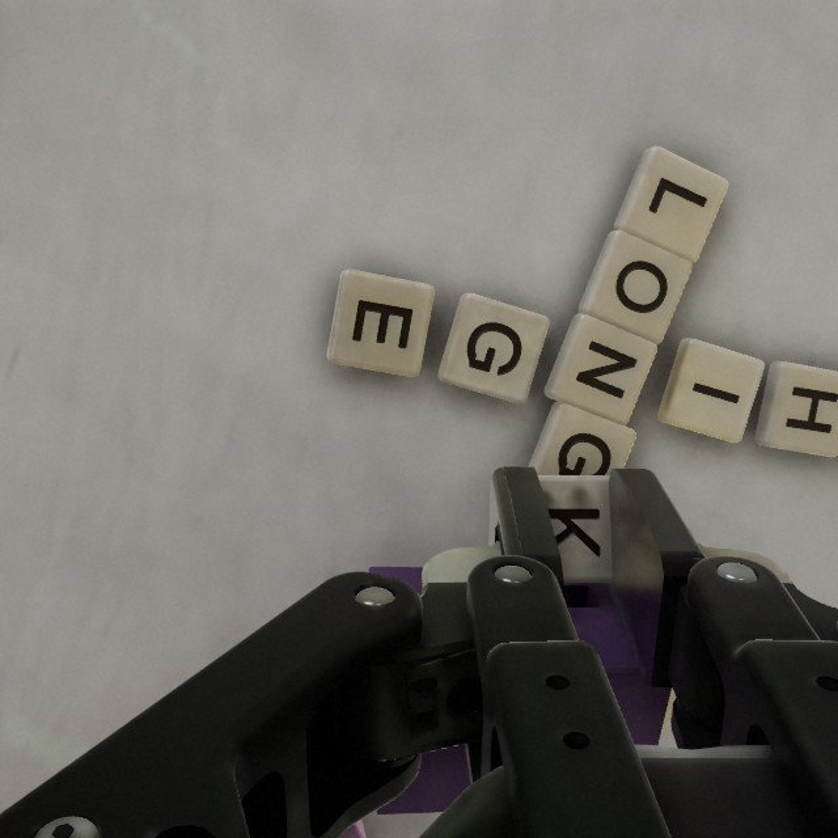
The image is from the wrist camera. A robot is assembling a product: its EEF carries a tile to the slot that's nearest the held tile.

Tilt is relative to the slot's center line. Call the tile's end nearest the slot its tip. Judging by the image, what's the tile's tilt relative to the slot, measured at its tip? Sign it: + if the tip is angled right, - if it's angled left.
11°
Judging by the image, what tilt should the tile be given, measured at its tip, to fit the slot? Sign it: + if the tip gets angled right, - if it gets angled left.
-11°
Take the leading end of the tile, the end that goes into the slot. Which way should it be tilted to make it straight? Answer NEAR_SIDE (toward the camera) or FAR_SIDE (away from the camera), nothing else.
FAR_SIDE
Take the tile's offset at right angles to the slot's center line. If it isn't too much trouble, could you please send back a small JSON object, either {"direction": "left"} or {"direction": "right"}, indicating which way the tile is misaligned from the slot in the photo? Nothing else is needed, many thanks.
{"direction": "right"}
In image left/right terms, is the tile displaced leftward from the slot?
No
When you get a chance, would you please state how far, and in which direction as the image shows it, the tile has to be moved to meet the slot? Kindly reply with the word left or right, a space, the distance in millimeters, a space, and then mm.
left 4.6 mm
